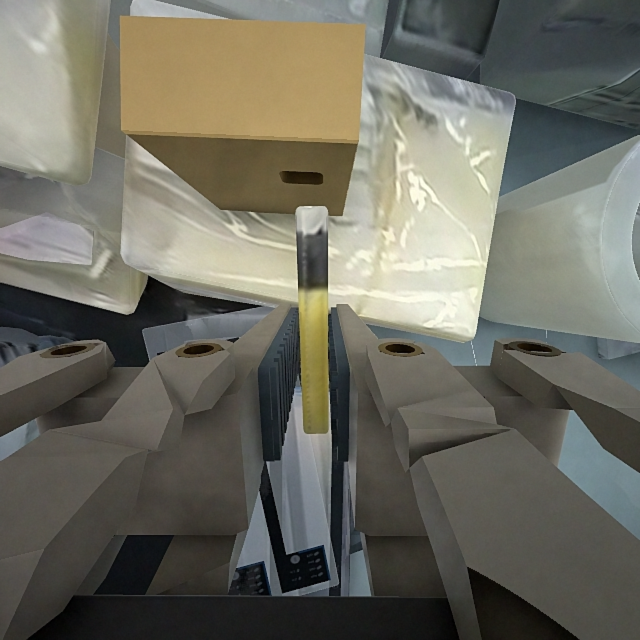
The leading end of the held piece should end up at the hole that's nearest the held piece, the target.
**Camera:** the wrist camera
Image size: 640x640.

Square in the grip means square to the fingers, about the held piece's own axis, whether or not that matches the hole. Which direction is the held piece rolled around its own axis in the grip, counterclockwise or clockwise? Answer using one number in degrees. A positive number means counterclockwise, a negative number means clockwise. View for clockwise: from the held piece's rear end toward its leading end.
-0.2
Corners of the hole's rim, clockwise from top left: (277, 170), (323, 172), (323, 185), (282, 183)
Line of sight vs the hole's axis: 69.5°
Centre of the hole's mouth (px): (301, 178)
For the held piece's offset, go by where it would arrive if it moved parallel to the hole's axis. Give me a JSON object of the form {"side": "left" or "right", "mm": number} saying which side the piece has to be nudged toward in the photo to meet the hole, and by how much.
{"side": "left", "mm": 3.5}
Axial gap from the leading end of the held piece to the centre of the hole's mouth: 8.5 mm
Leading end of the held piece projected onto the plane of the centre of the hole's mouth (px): (313, 177)
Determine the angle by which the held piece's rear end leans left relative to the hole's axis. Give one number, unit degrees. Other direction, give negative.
-4.2
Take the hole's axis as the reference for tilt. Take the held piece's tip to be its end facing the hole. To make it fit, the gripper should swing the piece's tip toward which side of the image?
Right
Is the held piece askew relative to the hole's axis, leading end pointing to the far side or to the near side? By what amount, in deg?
13.3° to the near side
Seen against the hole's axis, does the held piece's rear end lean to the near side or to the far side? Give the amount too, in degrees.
13.3° to the far side
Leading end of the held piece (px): (311, 206)
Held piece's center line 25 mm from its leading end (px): (313, 286)
